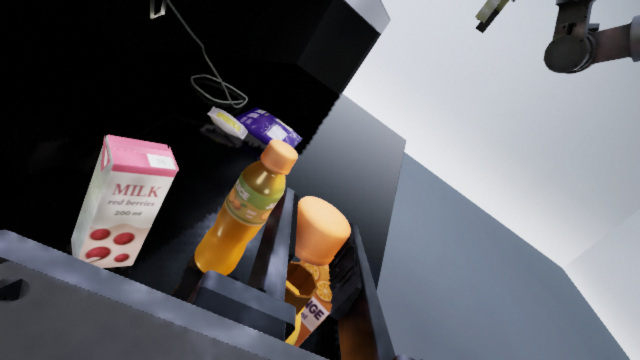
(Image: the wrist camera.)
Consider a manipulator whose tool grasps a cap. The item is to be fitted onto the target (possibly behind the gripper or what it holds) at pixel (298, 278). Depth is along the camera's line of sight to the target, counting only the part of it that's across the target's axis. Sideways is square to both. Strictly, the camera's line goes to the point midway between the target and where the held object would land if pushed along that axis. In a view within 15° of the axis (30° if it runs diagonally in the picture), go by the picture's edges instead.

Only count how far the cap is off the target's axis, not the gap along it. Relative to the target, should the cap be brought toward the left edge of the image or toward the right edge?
It should be brought toward the right edge.

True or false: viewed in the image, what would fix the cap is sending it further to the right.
True

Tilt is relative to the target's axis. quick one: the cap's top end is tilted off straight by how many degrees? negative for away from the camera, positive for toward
-2°

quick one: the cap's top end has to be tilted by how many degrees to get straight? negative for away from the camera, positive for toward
+2°

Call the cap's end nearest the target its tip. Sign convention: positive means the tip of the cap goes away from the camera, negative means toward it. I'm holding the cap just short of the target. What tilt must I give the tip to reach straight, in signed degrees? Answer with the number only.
2

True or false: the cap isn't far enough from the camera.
True

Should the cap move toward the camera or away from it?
away
